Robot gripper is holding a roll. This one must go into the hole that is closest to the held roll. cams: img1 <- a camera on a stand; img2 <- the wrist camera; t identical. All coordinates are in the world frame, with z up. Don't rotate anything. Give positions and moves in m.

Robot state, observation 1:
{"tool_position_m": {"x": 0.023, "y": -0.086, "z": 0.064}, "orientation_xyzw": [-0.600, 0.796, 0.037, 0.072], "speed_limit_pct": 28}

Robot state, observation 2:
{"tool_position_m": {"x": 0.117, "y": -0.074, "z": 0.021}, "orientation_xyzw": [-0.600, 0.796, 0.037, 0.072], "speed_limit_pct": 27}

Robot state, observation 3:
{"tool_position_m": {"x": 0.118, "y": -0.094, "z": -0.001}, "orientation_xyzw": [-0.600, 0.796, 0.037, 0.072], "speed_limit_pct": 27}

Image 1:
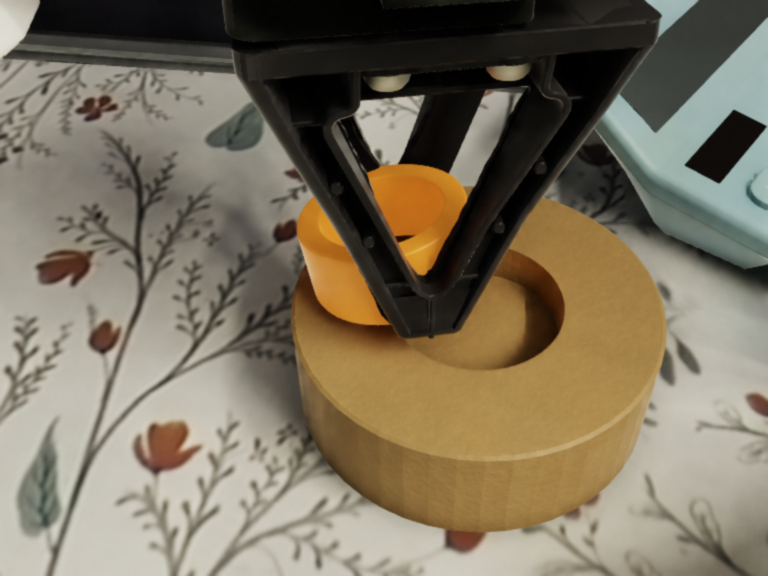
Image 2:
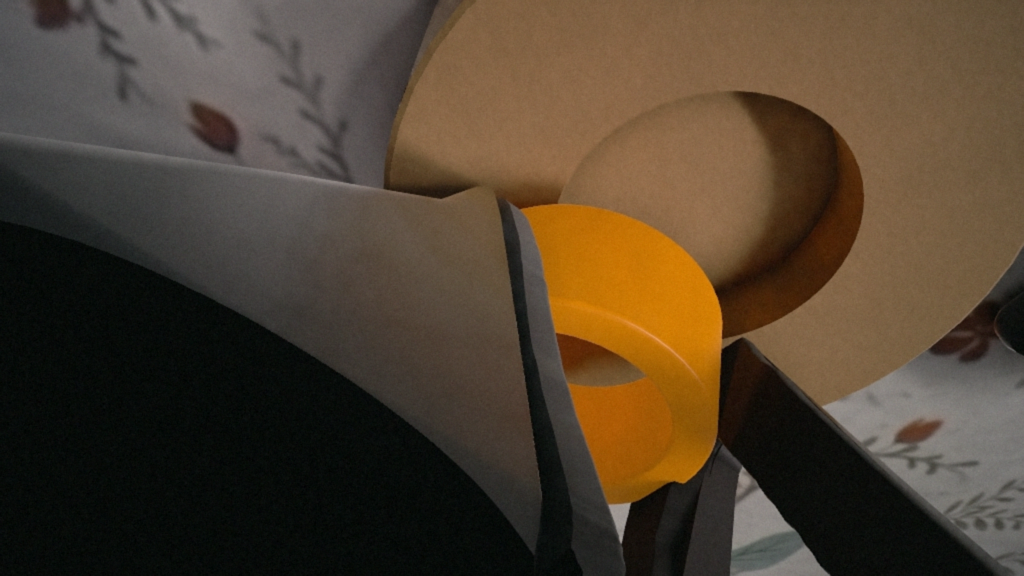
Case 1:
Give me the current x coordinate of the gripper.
0.118 m
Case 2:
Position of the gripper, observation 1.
{"x": 0.023, "y": -0.086, "z": 0.064}
